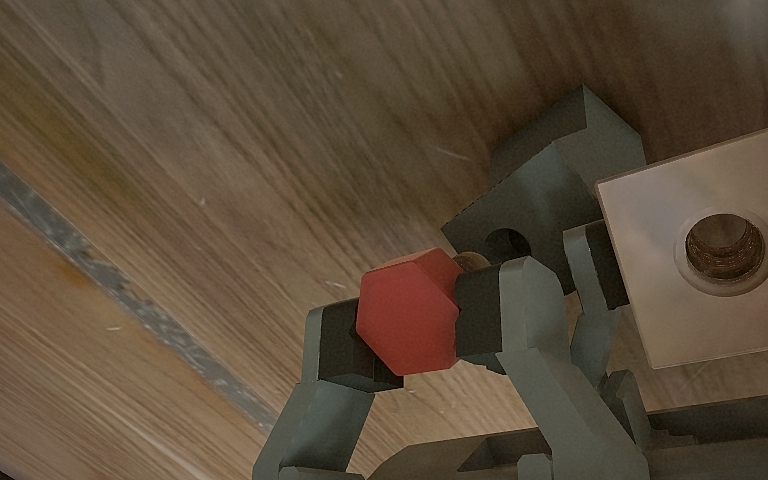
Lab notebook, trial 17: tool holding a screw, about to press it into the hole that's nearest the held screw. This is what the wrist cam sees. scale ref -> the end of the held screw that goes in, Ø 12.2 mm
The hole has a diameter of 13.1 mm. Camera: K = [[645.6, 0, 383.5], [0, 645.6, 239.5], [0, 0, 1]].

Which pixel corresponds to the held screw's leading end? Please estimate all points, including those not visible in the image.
(472, 275)
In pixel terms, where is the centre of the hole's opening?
(506, 252)
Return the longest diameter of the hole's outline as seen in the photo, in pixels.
51 px
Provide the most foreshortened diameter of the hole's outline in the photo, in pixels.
46 px
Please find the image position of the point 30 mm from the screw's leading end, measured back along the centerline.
(412, 315)
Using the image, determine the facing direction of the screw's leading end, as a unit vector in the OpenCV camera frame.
[0.52, -0.23, 0.82]
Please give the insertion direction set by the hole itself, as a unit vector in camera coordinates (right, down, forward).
[0.50, -0.23, 0.84]
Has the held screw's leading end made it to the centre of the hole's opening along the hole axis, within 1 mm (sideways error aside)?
No
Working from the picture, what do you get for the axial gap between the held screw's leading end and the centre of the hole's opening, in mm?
15 mm
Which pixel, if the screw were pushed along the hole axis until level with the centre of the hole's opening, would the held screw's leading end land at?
(494, 259)
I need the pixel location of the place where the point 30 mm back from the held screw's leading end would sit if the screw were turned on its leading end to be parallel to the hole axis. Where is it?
(416, 316)
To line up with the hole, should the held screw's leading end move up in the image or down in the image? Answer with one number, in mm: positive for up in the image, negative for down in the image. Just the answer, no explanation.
2
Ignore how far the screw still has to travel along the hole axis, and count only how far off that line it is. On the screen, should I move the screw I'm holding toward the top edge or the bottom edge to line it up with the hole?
top
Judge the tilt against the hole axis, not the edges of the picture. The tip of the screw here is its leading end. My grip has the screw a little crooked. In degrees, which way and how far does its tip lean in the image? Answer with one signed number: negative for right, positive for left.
-2°
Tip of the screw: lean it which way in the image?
Left
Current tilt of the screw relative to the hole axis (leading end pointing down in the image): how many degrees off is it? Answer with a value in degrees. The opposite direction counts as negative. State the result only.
0
